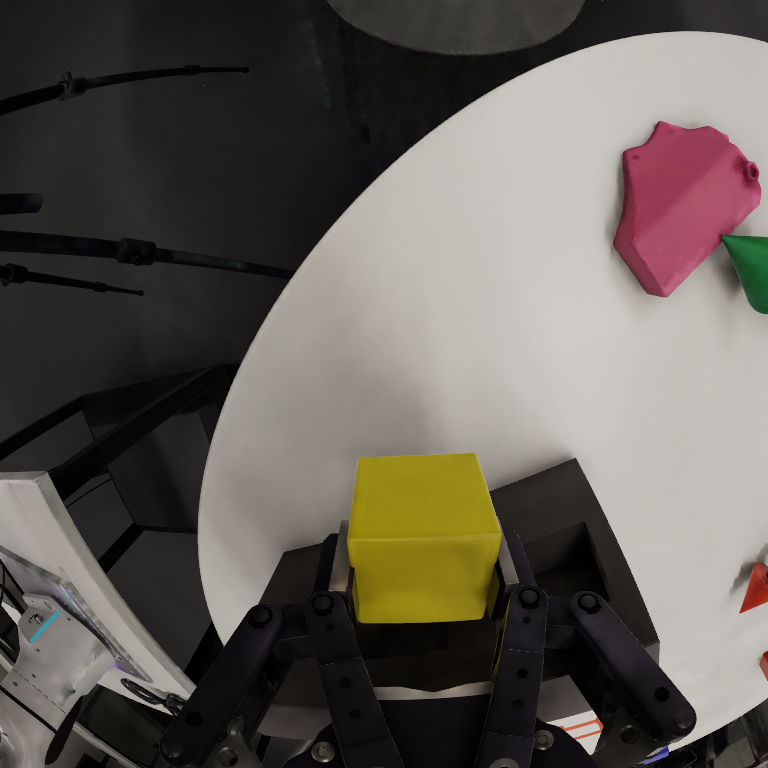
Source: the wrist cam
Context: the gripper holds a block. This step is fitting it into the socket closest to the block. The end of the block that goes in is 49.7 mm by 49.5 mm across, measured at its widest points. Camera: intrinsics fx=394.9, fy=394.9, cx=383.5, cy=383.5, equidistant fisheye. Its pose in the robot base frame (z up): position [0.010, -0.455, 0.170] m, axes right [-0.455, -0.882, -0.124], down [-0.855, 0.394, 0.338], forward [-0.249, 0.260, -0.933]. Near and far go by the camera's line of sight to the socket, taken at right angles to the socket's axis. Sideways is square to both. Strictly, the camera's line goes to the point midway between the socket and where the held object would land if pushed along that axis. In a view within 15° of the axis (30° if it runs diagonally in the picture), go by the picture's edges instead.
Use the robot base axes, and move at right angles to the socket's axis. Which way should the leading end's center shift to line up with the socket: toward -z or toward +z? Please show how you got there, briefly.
Move to the right ≈ -16.7 mm, along [0.00, -0.86, -0.51]
Move away from the viewer ≈ 13.7 mm, along [0.00, 0.51, -0.86]
z: -16.7 × -0.51 + 13.7 × -0.86 = -3.3 mm
So: -z
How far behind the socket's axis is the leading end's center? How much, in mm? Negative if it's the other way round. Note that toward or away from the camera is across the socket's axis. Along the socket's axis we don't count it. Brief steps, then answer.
Leading end at (418, 578), socket at (401, 614)
Gap along the axis ≈ 25.7 mm
Pushed straight in, it lands at (441, 610)
Its miss has a component of 19.5 px toward the viewer
Scale that way ≈ 1.42 px/mm
Offset = 19.5 / 1.42 = 13.7 mm
So: -13.7
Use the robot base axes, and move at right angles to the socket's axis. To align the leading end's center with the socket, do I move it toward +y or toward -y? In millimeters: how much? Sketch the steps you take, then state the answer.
Move to the right ≈ -16.7 mm, along [0.00, -0.86, -0.51]
Move away from the viewer ≈ 13.7 mm, along [0.00, 0.51, -0.86]
y: -16.7 × -0.86 + 13.7 × 0.51 = 21.3 mm
So: +y, 21.3 mm
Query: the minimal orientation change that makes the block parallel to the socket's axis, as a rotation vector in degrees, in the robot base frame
[0, 3, 26]
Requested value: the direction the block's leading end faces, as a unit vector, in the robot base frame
[-0.90, 0.43, -0.06]
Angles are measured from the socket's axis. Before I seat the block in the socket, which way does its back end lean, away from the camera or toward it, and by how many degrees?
Toward the camera, by 16 degrees.
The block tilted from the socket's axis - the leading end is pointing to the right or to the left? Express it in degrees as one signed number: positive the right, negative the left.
-20
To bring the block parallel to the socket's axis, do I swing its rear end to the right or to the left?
left
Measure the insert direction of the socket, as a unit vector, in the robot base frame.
[-1.00, 0.00, 0.00]
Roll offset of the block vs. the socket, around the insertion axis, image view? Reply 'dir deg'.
ccw 6
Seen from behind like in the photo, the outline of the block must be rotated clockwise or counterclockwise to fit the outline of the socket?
clockwise
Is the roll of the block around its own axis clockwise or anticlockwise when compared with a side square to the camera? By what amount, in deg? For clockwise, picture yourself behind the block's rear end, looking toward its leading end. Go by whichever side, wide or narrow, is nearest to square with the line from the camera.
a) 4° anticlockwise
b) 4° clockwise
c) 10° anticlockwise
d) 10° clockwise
a
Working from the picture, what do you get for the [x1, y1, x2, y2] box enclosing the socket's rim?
[347, 566, 450, 661]
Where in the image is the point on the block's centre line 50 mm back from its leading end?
(421, 491)
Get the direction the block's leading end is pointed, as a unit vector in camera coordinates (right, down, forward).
[0.04, 0.92, 0.39]
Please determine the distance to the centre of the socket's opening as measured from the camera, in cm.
20.6 cm
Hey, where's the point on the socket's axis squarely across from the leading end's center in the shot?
(376, 583)
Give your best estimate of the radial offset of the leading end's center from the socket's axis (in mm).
21.6 mm
